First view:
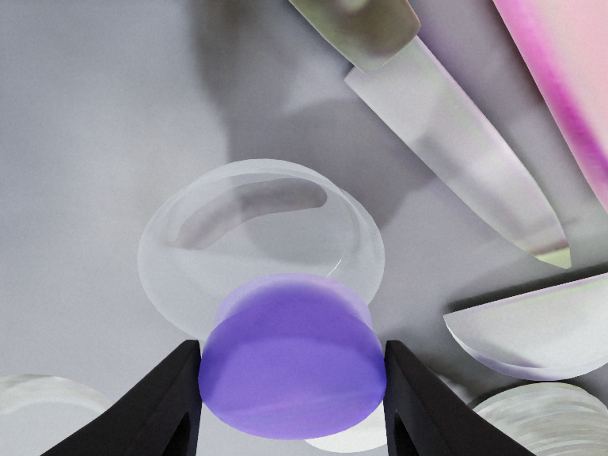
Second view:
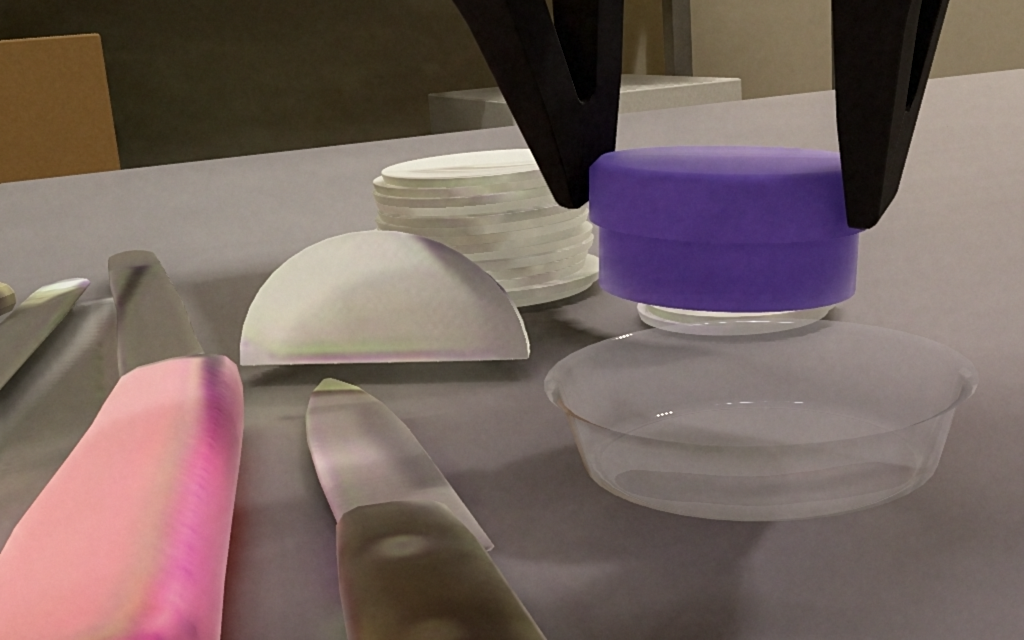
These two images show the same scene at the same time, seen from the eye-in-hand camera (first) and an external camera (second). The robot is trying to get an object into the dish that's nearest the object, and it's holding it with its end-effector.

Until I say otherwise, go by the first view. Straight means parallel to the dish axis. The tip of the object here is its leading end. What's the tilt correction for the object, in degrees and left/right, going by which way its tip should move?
3.2° left
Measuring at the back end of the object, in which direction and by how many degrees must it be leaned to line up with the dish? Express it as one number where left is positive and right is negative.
-3.2°
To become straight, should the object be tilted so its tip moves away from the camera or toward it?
It should be tilted so its tip moves away from the camera.
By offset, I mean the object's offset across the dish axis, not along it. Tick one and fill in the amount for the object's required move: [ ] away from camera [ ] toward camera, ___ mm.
Toward camera, 8.5 mm
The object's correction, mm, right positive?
-6.9 mm
